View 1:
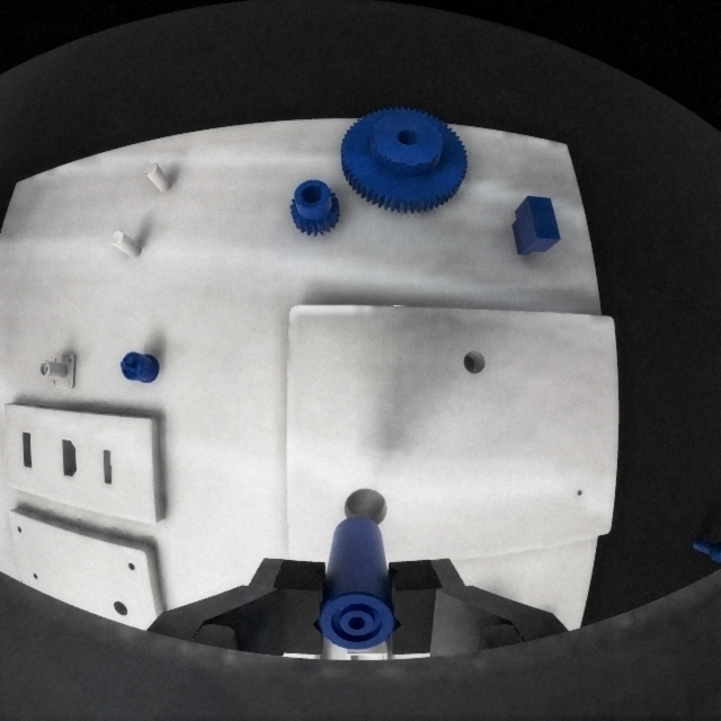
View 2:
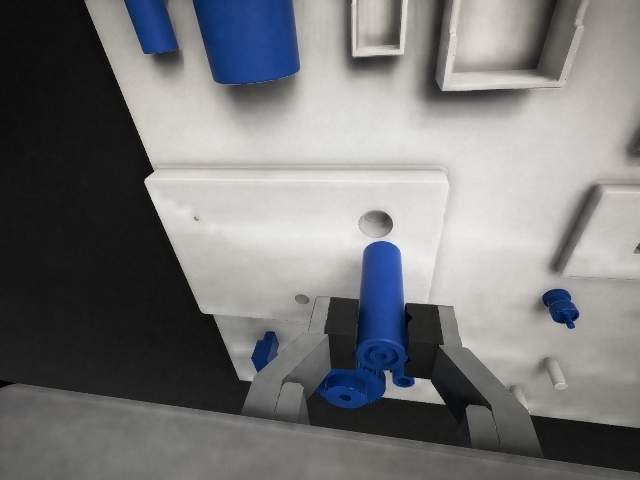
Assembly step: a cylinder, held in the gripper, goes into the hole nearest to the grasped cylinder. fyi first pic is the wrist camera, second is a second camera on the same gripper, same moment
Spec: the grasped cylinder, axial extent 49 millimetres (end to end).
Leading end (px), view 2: (381, 255)
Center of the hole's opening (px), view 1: (365, 508)
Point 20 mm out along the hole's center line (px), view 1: (367, 524)

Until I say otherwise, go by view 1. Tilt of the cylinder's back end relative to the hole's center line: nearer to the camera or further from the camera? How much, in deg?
Further, 1 degree
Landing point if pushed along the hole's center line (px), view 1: (357, 514)

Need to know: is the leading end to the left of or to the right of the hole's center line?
Left

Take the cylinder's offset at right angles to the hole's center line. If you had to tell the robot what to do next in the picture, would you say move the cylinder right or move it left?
I'd say move it right.
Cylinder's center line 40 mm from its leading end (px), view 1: (357, 601)

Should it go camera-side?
Yes.

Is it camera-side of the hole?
No.
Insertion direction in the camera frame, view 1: [-0.01, 0.11, 0.99]
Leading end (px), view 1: (357, 538)
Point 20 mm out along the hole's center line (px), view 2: (374, 250)

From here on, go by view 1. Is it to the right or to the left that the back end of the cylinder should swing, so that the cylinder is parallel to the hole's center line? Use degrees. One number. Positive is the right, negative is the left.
0
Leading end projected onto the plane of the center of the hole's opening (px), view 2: (382, 220)
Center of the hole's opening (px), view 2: (375, 224)
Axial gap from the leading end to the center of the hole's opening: 26.4 mm

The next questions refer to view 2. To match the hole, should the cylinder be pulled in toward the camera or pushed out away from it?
Pushed out
